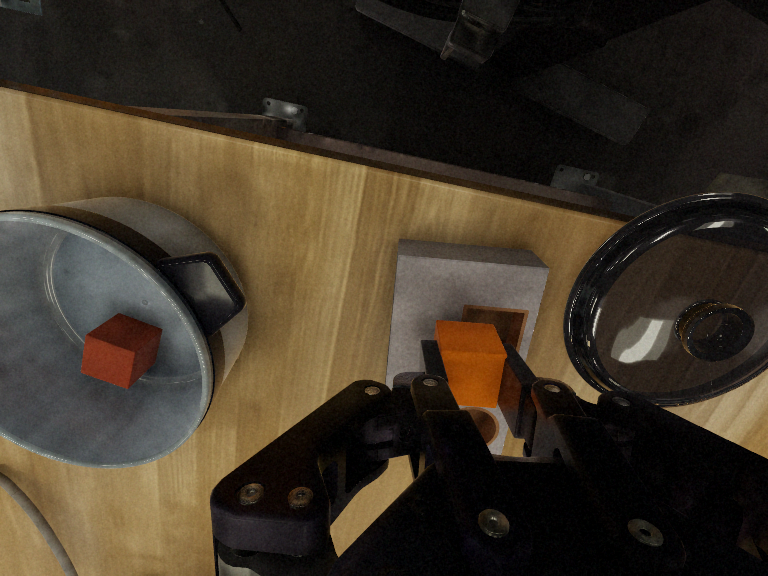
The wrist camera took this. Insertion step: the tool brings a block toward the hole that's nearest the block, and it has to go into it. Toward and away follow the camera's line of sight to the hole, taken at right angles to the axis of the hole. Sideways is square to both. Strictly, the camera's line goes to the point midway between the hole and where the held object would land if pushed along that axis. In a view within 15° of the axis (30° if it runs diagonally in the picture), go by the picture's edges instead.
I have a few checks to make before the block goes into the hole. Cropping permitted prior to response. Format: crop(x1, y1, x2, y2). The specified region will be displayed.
crop(380, 240, 580, 440)
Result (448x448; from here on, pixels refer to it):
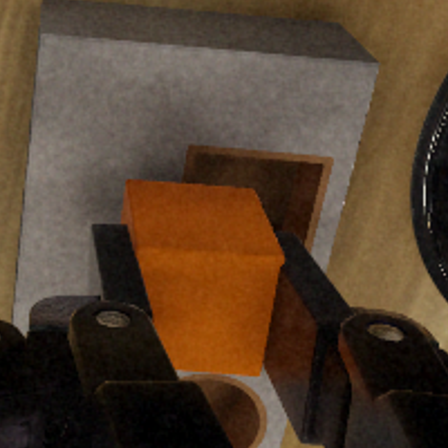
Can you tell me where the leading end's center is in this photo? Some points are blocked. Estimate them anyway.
[181, 238]
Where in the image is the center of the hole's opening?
[247, 215]
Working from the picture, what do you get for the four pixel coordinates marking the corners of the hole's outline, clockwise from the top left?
[195, 152], [324, 163], [297, 274], [175, 263]
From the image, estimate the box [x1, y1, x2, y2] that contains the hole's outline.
[175, 152, 324, 274]
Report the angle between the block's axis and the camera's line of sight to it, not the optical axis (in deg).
32
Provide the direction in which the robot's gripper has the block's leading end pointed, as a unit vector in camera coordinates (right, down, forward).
[0.05, -0.38, 0.92]
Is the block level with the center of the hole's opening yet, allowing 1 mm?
no
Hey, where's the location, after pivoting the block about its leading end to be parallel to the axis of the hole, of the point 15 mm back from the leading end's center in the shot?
[192, 280]
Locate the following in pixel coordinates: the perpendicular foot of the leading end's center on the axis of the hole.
[257, 238]
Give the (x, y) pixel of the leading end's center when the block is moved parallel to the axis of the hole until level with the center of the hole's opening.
[175, 215]
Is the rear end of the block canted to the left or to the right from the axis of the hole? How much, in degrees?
0°
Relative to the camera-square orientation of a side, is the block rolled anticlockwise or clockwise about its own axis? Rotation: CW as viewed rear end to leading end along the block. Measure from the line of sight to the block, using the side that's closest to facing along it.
clockwise
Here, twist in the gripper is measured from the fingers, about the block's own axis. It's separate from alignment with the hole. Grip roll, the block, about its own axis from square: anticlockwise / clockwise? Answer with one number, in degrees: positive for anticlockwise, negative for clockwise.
-2
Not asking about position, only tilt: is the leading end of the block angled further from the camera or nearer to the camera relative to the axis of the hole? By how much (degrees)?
0°
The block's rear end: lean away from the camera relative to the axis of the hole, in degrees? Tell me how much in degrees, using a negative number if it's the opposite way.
0
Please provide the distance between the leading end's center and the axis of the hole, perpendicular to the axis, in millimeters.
15.5
